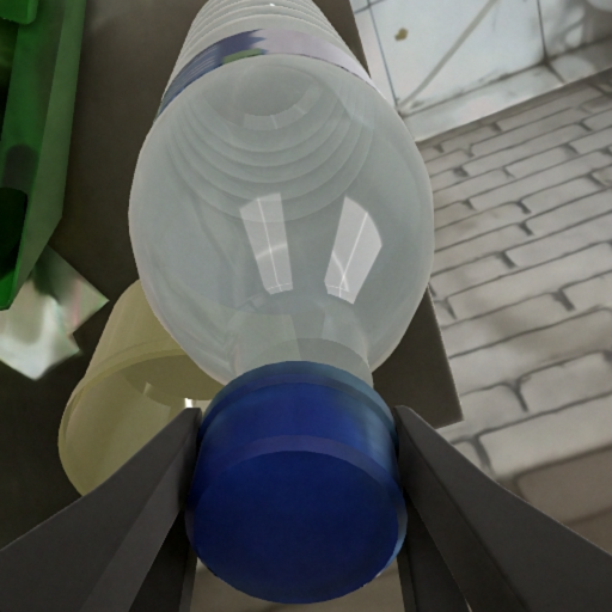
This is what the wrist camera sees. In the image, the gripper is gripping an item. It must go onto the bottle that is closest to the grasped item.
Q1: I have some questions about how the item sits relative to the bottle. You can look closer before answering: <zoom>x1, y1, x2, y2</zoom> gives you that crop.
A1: <zoom>110, 232, 490, 612</zoom>
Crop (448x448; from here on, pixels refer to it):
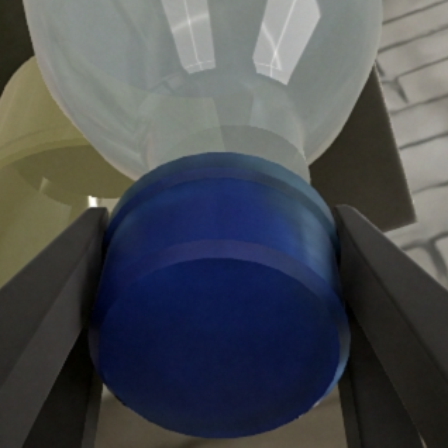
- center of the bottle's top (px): (230, 190)
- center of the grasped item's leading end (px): (221, 253)
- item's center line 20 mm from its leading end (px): (219, 354)
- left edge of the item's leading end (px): (105, 262)
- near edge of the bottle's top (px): (223, 124)
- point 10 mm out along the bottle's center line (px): (236, 234)
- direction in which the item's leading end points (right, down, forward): [0.01, -0.43, 0.90]
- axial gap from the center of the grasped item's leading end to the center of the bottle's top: 11 mm
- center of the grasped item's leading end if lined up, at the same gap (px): (237, 239)
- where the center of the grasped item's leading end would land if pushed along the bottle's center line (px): (216, 204)

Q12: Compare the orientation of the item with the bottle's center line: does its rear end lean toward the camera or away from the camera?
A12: toward

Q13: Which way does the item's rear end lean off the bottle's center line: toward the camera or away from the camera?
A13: toward

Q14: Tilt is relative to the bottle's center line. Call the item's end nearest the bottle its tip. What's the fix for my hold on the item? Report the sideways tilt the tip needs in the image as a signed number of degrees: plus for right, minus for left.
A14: -5°

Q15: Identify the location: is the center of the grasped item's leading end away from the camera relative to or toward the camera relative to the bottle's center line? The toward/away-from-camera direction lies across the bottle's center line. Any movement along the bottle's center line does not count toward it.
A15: away

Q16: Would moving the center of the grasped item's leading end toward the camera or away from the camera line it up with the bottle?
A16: toward

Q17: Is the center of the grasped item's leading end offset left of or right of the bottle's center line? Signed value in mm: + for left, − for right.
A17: 3

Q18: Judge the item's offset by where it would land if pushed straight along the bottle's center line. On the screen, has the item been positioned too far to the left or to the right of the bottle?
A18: It has been positioned too far to the left.
